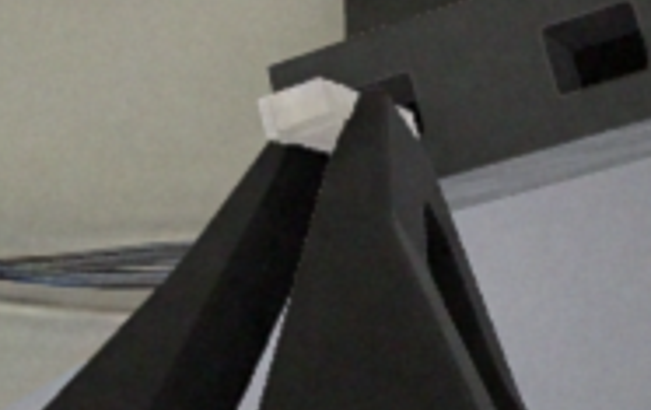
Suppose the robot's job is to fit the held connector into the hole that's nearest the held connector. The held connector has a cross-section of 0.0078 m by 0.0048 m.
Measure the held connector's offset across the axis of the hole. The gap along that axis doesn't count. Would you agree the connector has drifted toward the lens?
Yes
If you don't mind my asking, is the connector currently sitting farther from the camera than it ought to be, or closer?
closer
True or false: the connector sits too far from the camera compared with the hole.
False
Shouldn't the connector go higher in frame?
Yes
